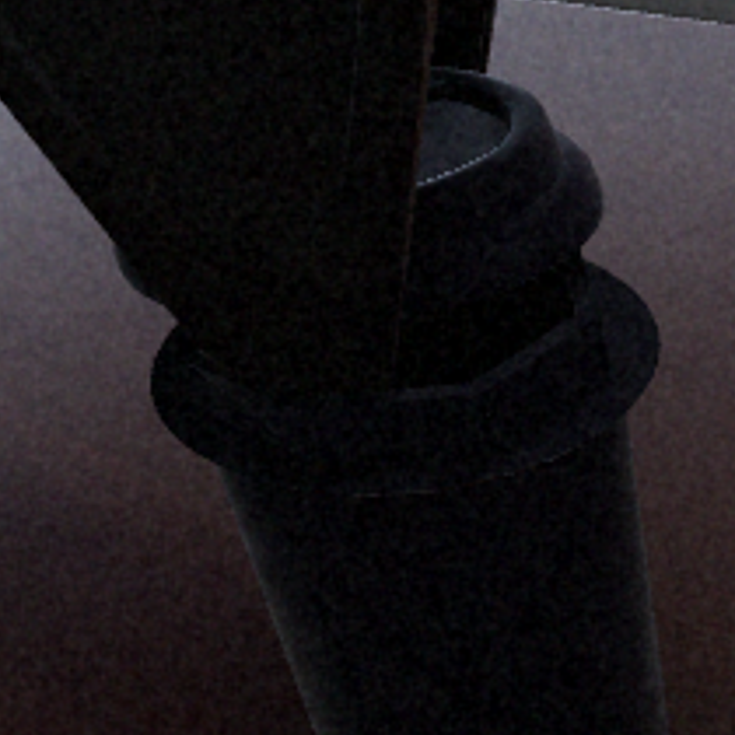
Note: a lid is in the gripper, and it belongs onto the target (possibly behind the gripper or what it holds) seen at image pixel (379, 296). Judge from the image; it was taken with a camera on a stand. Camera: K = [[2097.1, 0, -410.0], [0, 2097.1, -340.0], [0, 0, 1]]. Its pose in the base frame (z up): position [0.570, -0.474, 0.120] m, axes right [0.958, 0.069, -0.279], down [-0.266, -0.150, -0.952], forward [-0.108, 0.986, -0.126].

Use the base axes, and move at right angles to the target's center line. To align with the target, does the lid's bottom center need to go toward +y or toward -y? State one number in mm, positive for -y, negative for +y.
+9
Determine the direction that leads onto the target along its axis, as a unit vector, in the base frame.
[0.00, 0.00, -1.00]
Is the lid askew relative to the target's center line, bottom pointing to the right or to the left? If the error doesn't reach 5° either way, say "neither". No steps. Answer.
neither
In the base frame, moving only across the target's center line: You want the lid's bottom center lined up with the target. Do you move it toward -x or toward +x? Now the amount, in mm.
1 mm -x
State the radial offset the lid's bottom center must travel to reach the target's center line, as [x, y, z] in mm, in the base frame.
[-0.8, -8.5, 0.0]
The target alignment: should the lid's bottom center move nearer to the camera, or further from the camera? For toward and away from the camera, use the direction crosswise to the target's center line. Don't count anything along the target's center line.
nearer
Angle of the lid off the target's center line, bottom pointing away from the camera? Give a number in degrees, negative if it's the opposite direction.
-4
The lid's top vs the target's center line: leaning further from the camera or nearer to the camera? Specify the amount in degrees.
4° further
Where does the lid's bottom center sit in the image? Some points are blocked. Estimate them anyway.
[351, 223]
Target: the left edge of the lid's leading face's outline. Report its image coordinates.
[116, 256]
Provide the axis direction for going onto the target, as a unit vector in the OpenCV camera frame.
[0.28, 0.95, 0.13]
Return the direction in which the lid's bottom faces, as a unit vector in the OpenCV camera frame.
[0.24, 0.97, 0.06]
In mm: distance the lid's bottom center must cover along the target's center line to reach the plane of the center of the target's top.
2 mm
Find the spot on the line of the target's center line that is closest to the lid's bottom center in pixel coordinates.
[374, 274]
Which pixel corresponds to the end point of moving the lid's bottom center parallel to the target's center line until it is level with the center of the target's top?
[356, 244]
